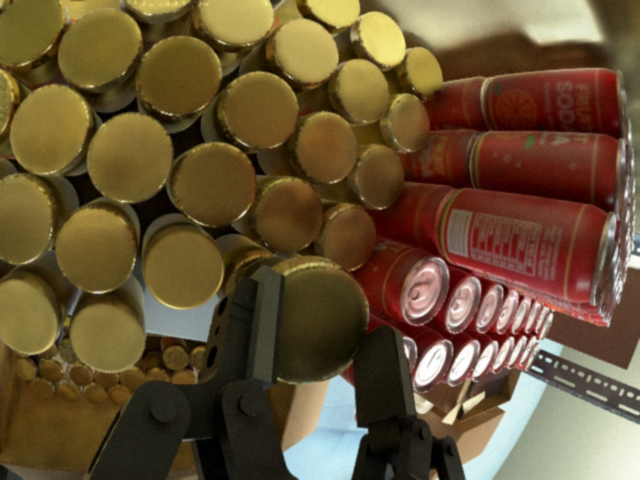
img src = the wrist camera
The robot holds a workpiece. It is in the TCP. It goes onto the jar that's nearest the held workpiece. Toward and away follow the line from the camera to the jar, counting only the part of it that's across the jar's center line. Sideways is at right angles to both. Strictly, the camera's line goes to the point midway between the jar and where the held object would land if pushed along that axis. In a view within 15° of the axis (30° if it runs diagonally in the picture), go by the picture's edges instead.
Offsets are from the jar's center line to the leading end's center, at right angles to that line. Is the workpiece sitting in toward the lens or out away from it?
in
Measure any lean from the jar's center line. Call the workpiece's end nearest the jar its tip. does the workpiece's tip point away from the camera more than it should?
yes
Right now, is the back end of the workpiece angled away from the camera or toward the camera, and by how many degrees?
Toward the camera, 6 degrees
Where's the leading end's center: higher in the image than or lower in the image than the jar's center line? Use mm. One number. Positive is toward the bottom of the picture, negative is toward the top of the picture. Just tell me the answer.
-0.9
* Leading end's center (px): (303, 318)
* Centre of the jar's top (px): (329, 343)
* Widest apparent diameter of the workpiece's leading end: 127 px
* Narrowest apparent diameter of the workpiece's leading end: 109 px
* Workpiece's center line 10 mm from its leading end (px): (313, 328)
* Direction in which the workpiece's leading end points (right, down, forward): [-0.43, -0.13, 0.89]
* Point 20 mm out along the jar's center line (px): (355, 364)
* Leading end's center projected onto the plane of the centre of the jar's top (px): (295, 311)
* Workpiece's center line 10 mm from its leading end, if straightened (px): (315, 329)
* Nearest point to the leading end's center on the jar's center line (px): (338, 350)
